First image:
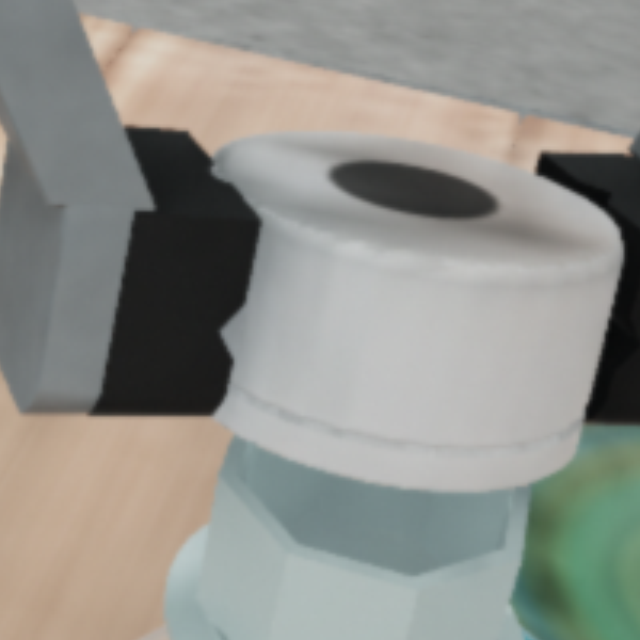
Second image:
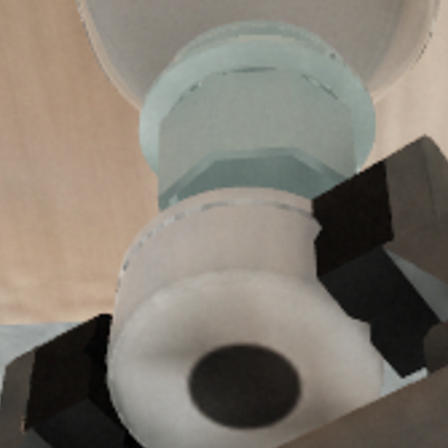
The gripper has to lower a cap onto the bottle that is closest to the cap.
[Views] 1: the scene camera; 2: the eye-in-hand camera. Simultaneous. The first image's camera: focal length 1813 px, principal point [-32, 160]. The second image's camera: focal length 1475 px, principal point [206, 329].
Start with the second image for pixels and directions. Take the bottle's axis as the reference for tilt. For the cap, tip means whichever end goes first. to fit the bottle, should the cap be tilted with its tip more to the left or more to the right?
left
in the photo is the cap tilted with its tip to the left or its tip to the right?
right
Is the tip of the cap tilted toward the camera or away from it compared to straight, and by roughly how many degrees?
Away from the camera, 12°
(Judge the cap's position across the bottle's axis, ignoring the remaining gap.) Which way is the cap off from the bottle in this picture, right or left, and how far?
Left, 2 mm
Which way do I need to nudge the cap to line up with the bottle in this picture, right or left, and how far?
Right, 2 mm
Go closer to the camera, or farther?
Closer.
